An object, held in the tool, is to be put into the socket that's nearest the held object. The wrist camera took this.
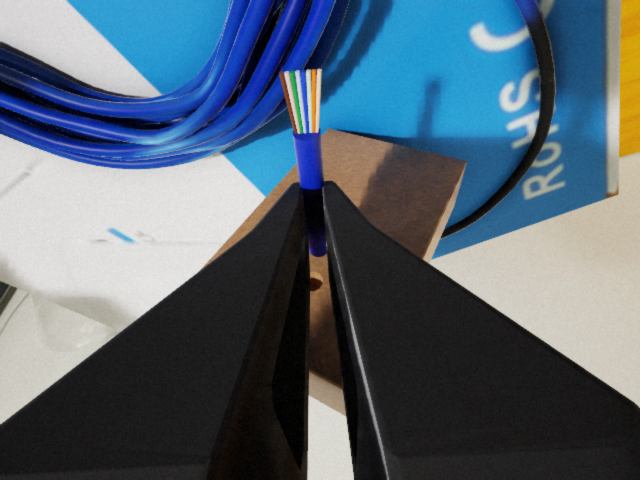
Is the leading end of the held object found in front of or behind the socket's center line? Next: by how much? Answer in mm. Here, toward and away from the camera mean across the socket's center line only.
Behind, 2 mm

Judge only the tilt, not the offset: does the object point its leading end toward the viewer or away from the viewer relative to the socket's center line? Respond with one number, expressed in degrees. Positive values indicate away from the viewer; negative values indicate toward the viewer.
+3

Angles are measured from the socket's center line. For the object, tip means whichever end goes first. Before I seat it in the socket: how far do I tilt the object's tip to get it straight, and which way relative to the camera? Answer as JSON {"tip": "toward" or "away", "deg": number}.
{"tip": "toward", "deg": 3}

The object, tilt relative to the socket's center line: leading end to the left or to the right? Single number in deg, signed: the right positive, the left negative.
-1

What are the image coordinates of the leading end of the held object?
[319, 249]

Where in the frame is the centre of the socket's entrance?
[311, 281]

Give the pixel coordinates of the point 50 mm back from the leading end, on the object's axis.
[302, 96]

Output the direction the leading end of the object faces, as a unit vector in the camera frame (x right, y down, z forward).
[0.06, 0.61, 0.79]

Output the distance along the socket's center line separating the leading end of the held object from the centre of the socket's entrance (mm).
14 mm

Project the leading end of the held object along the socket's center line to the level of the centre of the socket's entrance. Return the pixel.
[322, 275]
